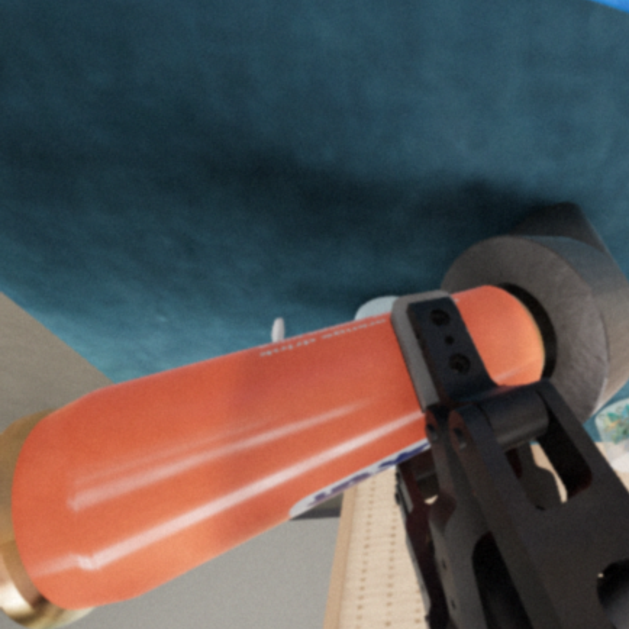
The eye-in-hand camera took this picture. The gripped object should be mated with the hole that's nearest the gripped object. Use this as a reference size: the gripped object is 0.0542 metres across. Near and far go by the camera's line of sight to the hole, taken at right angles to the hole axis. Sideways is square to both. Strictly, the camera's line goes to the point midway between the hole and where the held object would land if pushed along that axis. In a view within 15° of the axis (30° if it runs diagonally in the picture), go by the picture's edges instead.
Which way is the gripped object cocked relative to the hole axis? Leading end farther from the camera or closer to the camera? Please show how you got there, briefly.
If it were straight, the gripped object would be seen about 38° from end-on
It's seen about 55° from end-on
Its back end leans 55 - 38 = 17° farther from the camera, so its leading end points closer to the camera
=> Closer
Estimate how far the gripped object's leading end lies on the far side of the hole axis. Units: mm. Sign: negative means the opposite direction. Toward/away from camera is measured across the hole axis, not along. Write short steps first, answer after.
Leading end at [509, 338], hole at [503, 340]
Gap along the axis ≈ 7.1 mm
Pushed straight in, it lands at [517, 335]
Its miss has a component of 15.0 px closer to the camera
Scale that way ≈ 1.59 px/mm
Offset = 15.0 / 1.59 = 9.4 mm
=> -9.4
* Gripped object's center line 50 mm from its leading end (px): [412, 375]
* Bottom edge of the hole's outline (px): [524, 397]
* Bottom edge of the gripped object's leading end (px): [527, 386]
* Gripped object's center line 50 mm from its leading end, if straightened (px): [429, 368]
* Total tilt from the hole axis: 17 degrees
